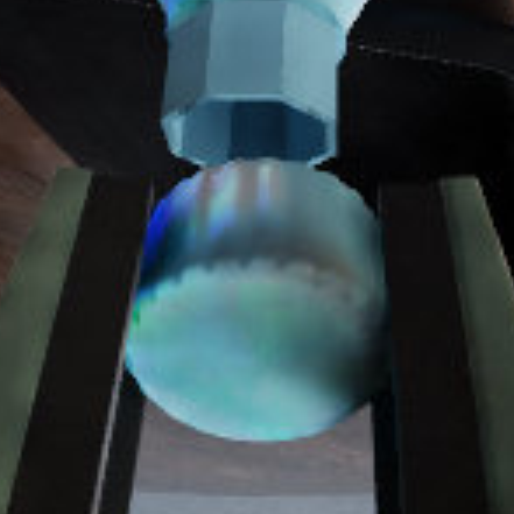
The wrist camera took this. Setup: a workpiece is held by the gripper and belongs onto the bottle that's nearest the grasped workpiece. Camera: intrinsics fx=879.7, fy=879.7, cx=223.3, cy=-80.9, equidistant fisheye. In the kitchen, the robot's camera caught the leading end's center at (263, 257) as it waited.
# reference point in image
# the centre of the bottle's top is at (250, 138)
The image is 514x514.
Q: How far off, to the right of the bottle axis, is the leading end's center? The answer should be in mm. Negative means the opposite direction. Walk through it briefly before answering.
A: Leading end at (263, 257), bottle at (250, 138)
Gap along the axis ≈ 19.5 mm
Pushed straight on, it lands at (270, 128)
Its miss has a component of 19.9 px right
Scale that way ≈ 7.02 px/mm
Offset = 19.9 / 7.02 = 2.8 mm
Final answer: 2.8
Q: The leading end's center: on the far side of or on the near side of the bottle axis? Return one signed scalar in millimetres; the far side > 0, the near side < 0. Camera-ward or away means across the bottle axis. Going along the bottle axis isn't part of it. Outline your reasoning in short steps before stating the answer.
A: Leading end at (263, 257), bottle at (250, 138)
Gap along the axis ≈ 19.5 mm
Pushed straight on, it lands at (270, 128)
Its miss has a component of 11.4 px to the near side
Scale that way ≈ 3.36 px/mm
Offset = 11.4 / 3.36 = 3.4 mm
Final answer: -3.4
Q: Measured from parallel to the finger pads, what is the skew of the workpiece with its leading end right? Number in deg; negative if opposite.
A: 0
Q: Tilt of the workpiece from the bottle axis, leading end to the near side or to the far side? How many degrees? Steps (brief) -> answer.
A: If it were straight, the workpiece would be seen about 69° from end-on
It's seen about 39° from end-on
Its rear end leans 69 - 39 = 30° to the near side, so its leading end points to the far side
Final answer: far side, 30°
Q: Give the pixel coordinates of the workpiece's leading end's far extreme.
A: (256, 343)
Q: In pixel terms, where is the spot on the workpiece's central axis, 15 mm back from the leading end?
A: (259, 335)
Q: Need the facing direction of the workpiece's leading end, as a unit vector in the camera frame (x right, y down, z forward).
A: [0.07, -0.28, 0.96]
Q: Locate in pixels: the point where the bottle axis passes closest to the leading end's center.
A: (241, 264)
